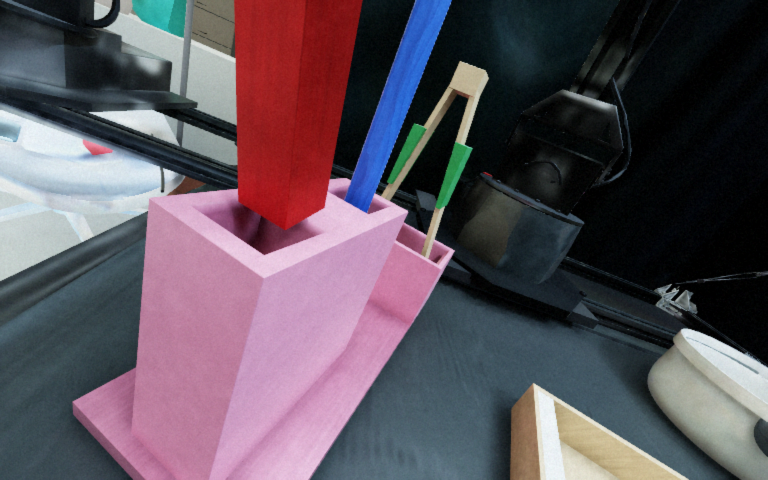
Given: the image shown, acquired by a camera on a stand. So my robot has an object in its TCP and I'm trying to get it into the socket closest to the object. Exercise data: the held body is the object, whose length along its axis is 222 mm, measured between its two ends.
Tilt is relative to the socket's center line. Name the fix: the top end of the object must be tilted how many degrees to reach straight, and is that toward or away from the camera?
11 degrees away from the camera
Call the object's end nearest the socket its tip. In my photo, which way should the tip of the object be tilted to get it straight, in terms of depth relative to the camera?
Toward the camera
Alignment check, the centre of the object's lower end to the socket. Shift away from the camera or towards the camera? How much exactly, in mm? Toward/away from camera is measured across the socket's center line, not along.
1.4 mm towards
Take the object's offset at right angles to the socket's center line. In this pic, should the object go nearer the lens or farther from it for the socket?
Nearer
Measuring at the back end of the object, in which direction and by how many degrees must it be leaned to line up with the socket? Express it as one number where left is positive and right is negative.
-8°
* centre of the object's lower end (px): (283, 205)
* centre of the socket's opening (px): (264, 220)
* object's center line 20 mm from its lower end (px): (290, 128)
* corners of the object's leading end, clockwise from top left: (237, 202), (282, 184), (325, 208), (284, 231)
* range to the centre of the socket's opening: 8.2 cm
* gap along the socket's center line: 4.6 mm
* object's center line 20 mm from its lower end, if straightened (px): (304, 128)
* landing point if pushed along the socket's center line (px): (279, 221)
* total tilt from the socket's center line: 14 deg
